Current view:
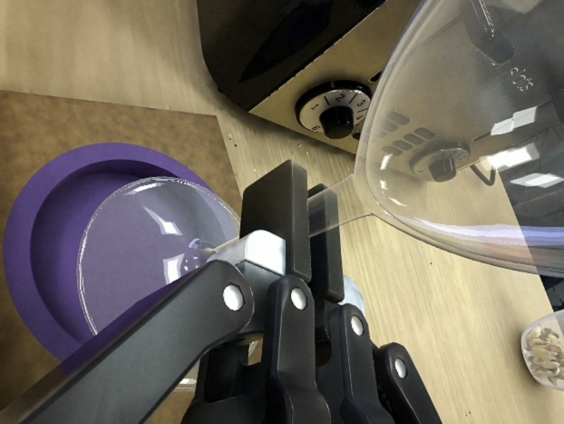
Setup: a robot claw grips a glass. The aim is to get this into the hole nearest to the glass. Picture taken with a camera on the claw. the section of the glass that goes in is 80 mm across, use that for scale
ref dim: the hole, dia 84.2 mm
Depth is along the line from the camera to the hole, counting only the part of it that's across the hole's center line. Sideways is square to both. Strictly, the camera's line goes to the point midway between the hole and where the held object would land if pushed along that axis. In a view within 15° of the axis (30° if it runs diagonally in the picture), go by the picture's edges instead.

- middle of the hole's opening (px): (146, 253)
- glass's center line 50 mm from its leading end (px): (278, 234)
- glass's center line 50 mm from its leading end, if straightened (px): (272, 233)
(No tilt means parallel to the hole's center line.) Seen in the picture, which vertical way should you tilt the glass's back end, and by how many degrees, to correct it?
Up, 1.6°
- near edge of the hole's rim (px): (45, 305)
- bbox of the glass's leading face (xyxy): [76, 178, 264, 391]
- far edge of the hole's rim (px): (216, 216)
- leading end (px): (186, 276)
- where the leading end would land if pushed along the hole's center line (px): (160, 289)
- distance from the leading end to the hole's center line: 15.9 mm
